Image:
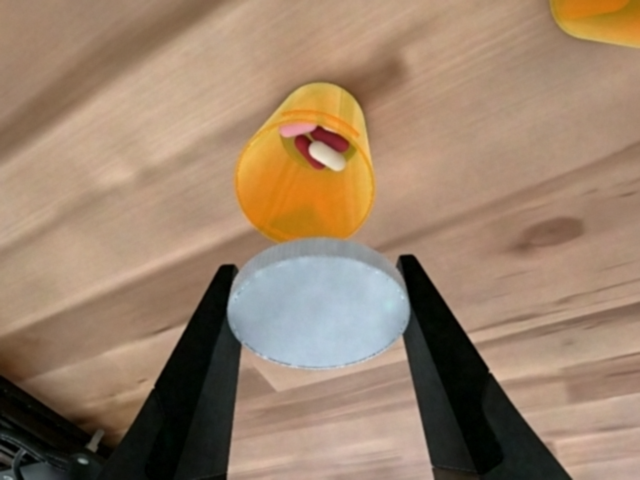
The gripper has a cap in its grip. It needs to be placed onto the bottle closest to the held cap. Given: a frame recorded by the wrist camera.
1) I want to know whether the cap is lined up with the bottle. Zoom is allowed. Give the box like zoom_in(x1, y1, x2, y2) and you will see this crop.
zoom_in(110, 40, 500, 430)
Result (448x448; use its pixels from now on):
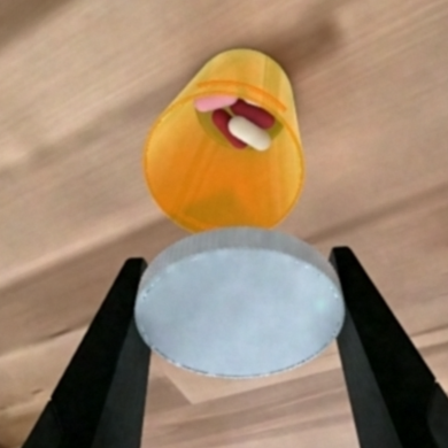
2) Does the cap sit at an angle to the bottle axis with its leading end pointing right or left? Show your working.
Leading end at (239, 301)
10 mm back along its center line: (240, 338)
If it were straight, that would be at (235, 334)
The difference has a component of 5.4 px right
At about 4.71 px/mm, that's 5.4 / 4.71 = 1.1 mm
Its back end leans asin(1.1 / 10) = 6° that way, so its leading end points left
Answer: Left
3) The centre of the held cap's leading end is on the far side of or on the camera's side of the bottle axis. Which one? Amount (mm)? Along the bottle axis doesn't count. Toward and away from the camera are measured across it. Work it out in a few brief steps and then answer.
Leading end at (239, 301), bottle at (222, 174)
Gap along the axis ≈ 24.4 mm
Pushed straight on, it lands at (247, 241)
Its miss has a component of 61.8 px away from the camera
Scale that way ≈ 3.2 px/mm
Offset = 61.8 / 3.2 = 19.3 mm
Answer: 19.3 mm to the far side
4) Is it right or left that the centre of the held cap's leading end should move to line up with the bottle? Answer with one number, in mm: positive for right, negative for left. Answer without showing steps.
-9.7
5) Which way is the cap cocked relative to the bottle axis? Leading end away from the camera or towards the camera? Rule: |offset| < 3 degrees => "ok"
Towards
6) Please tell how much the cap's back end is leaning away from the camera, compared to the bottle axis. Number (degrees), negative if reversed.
6
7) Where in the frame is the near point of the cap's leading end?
(259, 226)
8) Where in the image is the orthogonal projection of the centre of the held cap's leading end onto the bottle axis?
(208, 225)
